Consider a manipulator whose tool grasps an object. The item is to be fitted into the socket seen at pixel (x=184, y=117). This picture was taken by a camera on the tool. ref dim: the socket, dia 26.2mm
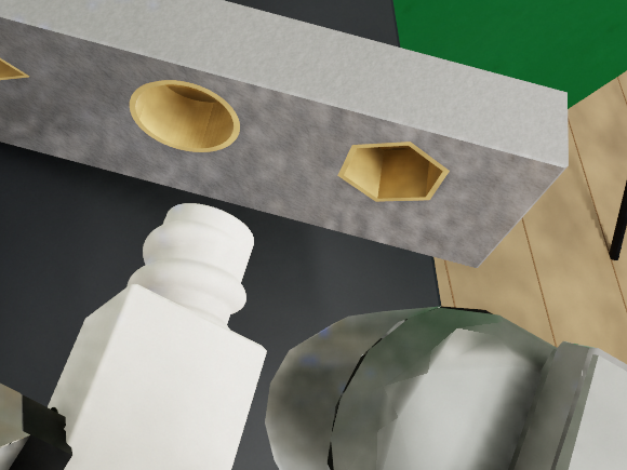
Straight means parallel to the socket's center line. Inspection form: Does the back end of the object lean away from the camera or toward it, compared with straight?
The back end leans 3° away from the camera.

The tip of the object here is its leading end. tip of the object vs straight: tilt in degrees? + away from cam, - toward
-3°

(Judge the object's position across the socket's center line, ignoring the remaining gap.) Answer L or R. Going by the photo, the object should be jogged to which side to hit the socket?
L

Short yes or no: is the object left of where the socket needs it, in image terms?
No

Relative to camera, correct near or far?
Far

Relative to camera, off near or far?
Near

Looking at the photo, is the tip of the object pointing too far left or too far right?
It's pointing too far right.

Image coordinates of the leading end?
[210, 227]

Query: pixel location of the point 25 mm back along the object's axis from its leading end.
[172, 331]

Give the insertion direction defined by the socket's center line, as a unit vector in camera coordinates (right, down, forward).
[0.21, -0.80, 0.56]

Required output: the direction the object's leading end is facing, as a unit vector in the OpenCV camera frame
[0.30, -0.80, 0.52]

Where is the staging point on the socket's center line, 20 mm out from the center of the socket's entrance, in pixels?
[165, 180]

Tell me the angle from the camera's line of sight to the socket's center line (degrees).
54

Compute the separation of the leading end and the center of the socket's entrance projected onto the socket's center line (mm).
39

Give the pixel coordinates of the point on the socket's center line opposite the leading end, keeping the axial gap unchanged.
[144, 246]

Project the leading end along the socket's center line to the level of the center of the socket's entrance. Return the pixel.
[246, 92]

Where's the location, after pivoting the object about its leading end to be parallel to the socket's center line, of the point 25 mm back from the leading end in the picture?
[183, 332]
